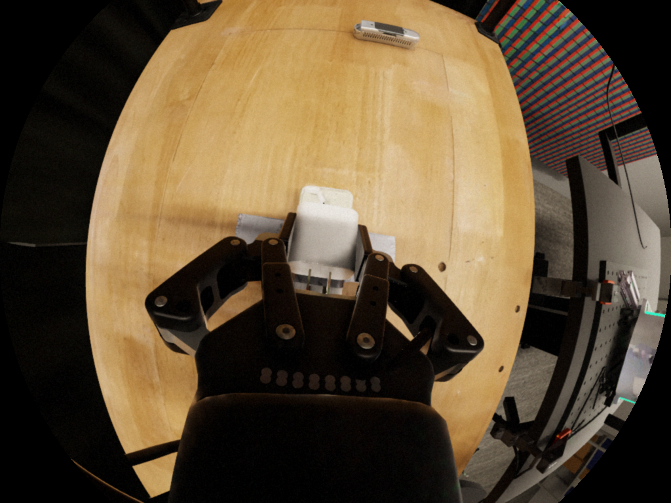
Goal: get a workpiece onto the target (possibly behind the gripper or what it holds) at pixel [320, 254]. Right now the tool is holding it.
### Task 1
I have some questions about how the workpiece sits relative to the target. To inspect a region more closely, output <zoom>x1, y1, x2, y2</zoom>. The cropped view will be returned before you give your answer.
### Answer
<zoom>260, 190, 400, 330</zoom>
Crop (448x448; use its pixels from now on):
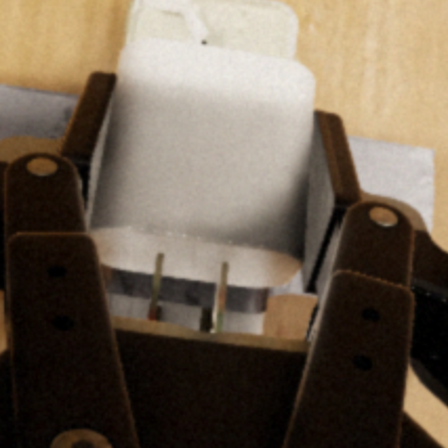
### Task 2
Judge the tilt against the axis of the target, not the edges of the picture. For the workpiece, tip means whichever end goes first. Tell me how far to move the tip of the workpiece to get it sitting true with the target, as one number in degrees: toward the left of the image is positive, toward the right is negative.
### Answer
-5.8°
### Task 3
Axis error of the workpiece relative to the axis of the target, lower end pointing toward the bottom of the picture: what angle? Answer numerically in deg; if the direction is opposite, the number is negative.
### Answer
+20.0
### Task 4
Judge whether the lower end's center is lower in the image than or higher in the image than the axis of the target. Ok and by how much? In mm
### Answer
4 mm higher
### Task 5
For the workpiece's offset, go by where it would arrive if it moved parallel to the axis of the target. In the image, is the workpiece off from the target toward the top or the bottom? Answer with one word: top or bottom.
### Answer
top
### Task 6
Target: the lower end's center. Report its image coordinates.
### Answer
(196, 190)
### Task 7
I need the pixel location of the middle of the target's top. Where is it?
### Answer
(192, 207)
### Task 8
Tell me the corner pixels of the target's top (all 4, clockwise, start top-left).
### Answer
(125, 99), (285, 120), (260, 315), (99, 295)
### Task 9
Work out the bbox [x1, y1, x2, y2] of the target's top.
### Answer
[99, 99, 285, 315]
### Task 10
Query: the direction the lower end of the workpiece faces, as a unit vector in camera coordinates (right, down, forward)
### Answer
[-0.16, 0.36, 0.92]
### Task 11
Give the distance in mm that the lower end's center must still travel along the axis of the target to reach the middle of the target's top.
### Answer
Can't tell exactly from nearly end-on: roughly 0 to 17 mm. A look from the side would settle it.
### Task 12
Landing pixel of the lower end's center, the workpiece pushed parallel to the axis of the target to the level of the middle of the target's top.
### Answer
(196, 192)
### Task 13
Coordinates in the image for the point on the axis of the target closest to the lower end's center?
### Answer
(192, 207)
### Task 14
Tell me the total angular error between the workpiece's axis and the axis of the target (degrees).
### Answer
20.9
